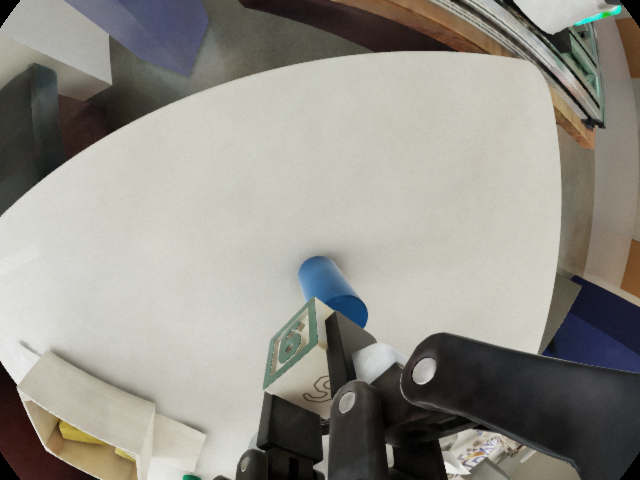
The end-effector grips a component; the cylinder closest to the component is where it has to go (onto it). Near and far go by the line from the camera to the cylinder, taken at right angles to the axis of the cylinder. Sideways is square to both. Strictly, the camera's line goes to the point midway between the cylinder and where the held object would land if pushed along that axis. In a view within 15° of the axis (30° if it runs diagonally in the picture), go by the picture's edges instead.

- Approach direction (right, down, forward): [-0.21, -0.27, 0.94]
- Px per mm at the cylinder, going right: 2.0
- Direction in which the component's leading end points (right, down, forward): [-0.06, -0.29, 0.95]
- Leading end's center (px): [317, 336]

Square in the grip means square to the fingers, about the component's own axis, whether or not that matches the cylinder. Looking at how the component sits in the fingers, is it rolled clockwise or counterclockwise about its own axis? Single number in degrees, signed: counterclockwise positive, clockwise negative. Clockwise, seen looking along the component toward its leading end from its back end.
-1
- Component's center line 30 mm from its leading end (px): [323, 388]
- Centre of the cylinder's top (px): [341, 321]
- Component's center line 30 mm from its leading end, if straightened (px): [335, 385]
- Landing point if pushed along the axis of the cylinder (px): [311, 319]

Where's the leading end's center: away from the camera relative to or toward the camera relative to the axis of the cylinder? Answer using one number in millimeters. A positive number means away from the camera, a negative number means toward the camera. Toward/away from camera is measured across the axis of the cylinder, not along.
-8.5

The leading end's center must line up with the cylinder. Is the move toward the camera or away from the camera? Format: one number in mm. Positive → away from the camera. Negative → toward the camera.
8.5
